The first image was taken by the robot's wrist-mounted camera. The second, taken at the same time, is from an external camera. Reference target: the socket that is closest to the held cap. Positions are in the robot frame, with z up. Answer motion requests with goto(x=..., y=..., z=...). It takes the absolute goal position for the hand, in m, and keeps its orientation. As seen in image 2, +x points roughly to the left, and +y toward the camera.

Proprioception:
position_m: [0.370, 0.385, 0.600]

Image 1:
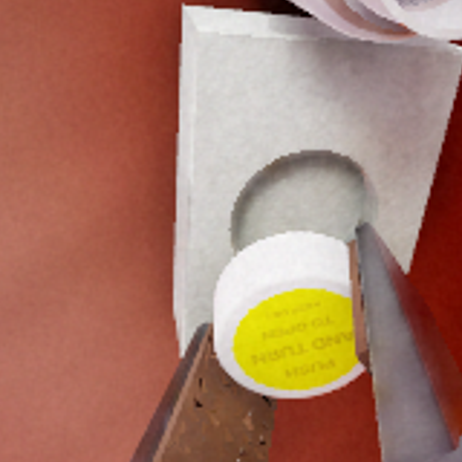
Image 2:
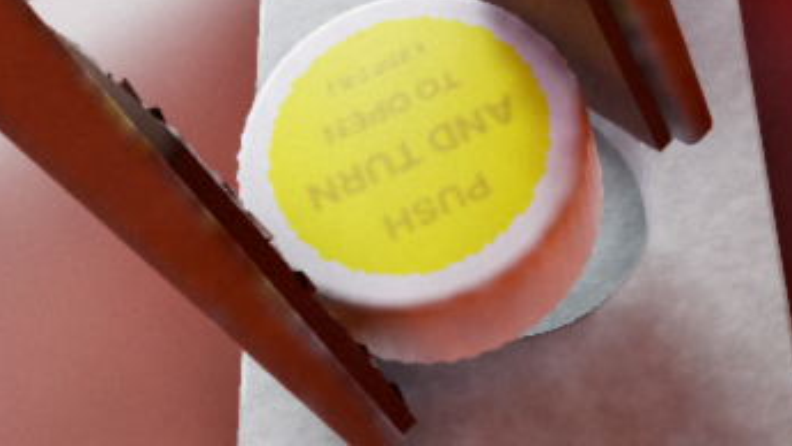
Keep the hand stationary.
goto(x=0.370, y=0.385, z=0.600)

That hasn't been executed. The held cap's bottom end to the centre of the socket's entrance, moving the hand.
goto(x=0.363, y=0.374, z=0.583)
